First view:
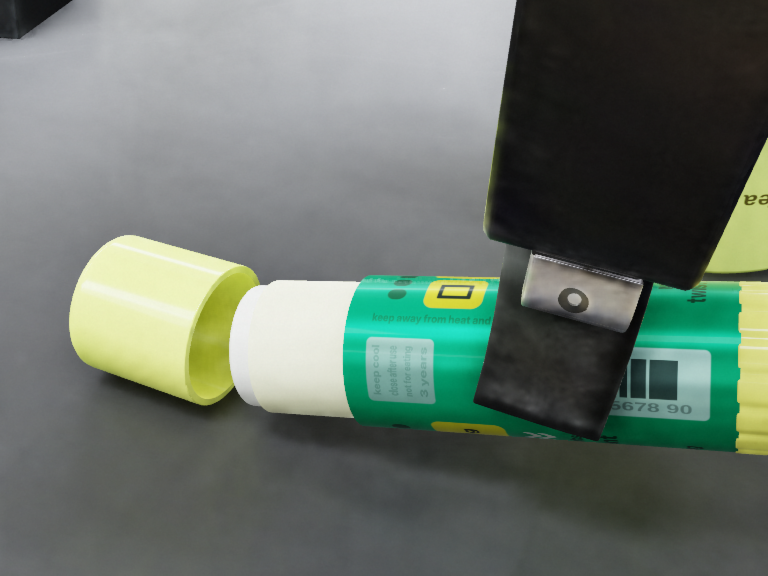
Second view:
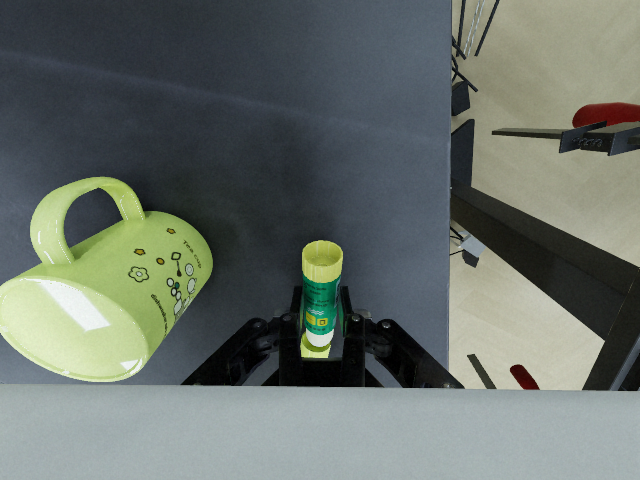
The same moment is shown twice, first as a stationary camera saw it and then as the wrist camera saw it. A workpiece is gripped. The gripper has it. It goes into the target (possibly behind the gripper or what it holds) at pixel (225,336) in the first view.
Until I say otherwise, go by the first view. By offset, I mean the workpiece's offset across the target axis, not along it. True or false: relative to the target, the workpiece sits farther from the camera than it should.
False

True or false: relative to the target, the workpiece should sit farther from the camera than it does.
True

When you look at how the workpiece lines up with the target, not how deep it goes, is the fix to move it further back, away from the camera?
Yes

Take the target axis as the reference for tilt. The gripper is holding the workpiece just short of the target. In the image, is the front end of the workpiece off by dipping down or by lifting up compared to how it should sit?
down
